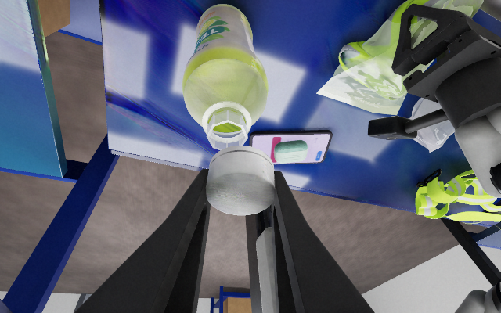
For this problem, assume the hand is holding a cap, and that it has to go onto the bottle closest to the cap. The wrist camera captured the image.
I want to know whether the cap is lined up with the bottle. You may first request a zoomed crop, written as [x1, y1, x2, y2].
[170, 70, 310, 210]
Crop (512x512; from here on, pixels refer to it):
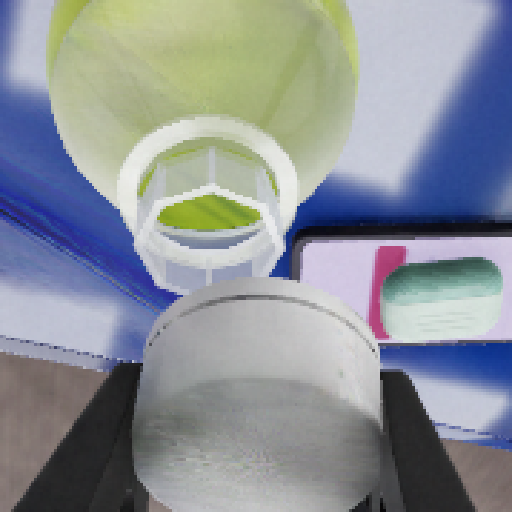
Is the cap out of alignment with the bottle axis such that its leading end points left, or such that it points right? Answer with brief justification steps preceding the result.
Leading end at (262, 367)
10 mm back along its center line: (259, 426)
If it were straight, that would be at (266, 425)
The difference has a component of 6.5 px left
At about 8.17 px/mm, that's 6.5 / 8.17 = 0.8 mm
Its back end leans asin(0.8 / 10) = 5° that way, so its leading end points right
Answer: Right
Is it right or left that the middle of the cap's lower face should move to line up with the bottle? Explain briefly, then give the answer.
Leading end at (262, 367), bottle at (209, 247)
Gap along the axis ≈ 33.9 mm
Pushed straight on, it lands at (252, 214)
Its miss has a component of 43.9 px right
Scale that way ≈ 6.16 px/mm
Offset = 43.9 / 6.16 = 7.1 mm
Answer: Left
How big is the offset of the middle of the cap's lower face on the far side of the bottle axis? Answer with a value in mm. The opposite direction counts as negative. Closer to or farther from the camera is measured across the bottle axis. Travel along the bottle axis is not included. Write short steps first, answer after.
Leading end at (262, 367), bottle at (209, 247)
Gap along the axis ≈ 33.9 mm
Pushed straight on, it lands at (252, 214)
Its miss has a component of 31.2 px to the near side
Scale that way ≈ 4.94 px/mm
Offset = 31.2 / 4.94 = 6.3 mm
Answer: -6.3
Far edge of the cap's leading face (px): (262, 441)
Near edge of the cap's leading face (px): (262, 277)
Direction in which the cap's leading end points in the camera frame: [0.00, -0.68, 0.73]
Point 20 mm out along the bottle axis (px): (209, 330)
